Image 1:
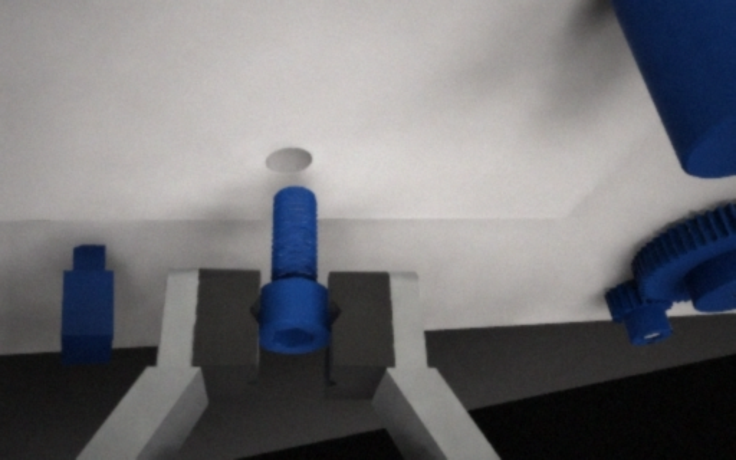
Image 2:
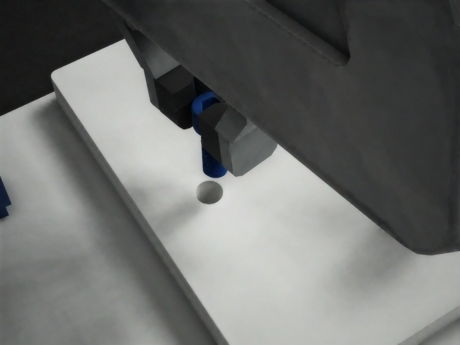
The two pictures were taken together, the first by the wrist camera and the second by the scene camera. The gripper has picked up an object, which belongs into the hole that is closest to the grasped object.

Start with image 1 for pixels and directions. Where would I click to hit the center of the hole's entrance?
(289, 161)

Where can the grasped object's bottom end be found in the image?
(295, 199)

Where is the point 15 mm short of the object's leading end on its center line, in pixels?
(294, 268)

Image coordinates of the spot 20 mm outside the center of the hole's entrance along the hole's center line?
(300, 252)

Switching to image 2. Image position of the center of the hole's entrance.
(209, 192)

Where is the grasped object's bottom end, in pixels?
(215, 169)

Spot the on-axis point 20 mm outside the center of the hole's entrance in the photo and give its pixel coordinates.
(207, 157)

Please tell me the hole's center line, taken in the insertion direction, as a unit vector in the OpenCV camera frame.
[0.01, 0.55, 0.83]

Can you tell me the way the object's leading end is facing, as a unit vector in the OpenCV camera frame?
[0.02, 0.68, 0.74]

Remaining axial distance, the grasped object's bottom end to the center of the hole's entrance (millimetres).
10.4 mm

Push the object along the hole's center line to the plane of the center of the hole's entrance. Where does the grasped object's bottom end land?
(215, 187)

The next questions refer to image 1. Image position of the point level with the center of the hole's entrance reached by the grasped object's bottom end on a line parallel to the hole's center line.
(289, 153)

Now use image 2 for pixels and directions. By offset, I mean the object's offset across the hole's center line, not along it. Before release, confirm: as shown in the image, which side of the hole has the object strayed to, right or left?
Right

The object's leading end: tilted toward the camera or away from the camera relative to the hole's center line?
toward

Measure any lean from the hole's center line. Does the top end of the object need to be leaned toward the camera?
Yes

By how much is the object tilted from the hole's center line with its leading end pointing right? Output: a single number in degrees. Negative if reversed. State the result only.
0

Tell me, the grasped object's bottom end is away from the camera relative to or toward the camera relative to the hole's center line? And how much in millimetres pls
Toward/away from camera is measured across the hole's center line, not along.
1.9 mm away

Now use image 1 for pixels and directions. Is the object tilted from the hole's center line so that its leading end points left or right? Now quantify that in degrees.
7 degrees right
